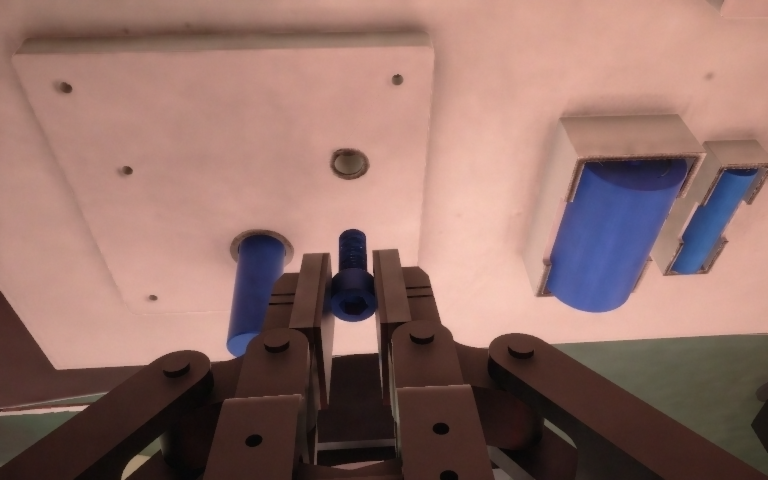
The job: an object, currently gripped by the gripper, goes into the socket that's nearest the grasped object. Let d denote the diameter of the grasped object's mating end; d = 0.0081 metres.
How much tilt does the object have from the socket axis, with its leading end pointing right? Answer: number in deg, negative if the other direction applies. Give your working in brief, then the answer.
Leading end at [352, 238]
20 mm back along its center line: [353, 284]
If it were straight, that would be at [355, 290]
The difference has a component of 1.5 px left
At about 3.68 px/mm, that's 1.5 / 3.68 = 0.4 mm
Its rear end leans asin(0.4 / 20) = 1° that way, so its leading end points right
=> 1

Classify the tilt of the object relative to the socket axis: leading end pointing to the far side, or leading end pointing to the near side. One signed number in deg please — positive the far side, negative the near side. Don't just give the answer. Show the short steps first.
Leading end at [352, 238]
20 mm back along its center line: [353, 284]
If it were straight, that would be at [355, 290]
The difference has a component of 5.5 px to the near side
At about 2.36 px/mm, that's 5.5 / 2.36 = 2.3 mm
Its rear end leans asin(2.3 / 20) = 7° that way, so its leading end points to the far side
=> 7

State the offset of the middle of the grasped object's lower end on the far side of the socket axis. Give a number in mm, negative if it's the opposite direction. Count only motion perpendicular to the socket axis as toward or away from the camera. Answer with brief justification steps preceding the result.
Leading end at [352, 238], socket at [348, 164]
Gap along the axis ≈ 23.3 mm
Pushed straight in, it lands at [349, 187]
Its miss has a component of 23.2 px to the far side
Scale that way ≈ 2.44 px/mm
Offset = 23.2 / 2.44 = 9.5 mm
=> 9.5

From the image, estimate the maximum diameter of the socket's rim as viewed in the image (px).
28

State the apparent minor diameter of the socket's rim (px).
22

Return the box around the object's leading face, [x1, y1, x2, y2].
[338, 227, 366, 249]

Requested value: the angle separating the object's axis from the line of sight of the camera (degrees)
39

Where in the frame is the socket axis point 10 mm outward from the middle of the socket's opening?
[349, 185]

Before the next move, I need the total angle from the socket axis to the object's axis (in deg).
7
